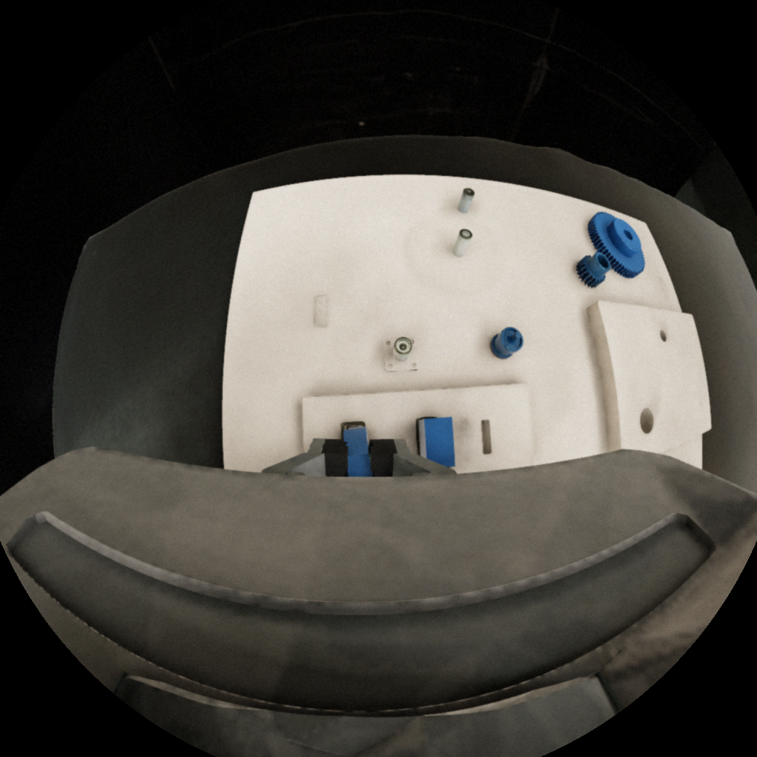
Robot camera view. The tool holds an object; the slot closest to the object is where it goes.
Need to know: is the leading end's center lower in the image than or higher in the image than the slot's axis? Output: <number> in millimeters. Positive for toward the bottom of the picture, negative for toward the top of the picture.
-0.6
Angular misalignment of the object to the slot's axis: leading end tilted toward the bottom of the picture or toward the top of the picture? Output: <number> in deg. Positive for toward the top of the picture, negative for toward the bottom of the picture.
14
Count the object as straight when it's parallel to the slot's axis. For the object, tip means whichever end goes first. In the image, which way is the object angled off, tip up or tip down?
Tip up
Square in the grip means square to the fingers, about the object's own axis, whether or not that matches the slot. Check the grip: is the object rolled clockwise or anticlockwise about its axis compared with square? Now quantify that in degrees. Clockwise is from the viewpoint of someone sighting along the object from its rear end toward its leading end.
Anticlockwise, 10°
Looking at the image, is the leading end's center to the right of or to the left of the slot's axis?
Right
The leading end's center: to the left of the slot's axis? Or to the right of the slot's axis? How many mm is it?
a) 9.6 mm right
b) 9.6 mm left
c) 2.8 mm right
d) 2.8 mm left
c
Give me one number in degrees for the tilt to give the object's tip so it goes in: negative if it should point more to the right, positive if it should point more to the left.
-4°
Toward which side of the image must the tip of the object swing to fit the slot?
Right
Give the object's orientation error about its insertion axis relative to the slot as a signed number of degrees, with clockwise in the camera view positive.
-6°
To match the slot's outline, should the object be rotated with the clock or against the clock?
with
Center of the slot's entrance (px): (354, 446)
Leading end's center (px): (359, 445)
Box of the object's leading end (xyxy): [348, 425, 369, 465]
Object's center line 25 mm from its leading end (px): (358, 465)
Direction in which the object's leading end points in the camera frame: [-0.06, -0.07, 1.00]
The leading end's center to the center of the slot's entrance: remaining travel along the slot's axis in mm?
Can't tell exactly from nearly end-on: probably 0 to 14 mm. A side view would settle it.
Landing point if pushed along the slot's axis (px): (359, 445)
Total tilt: 15°
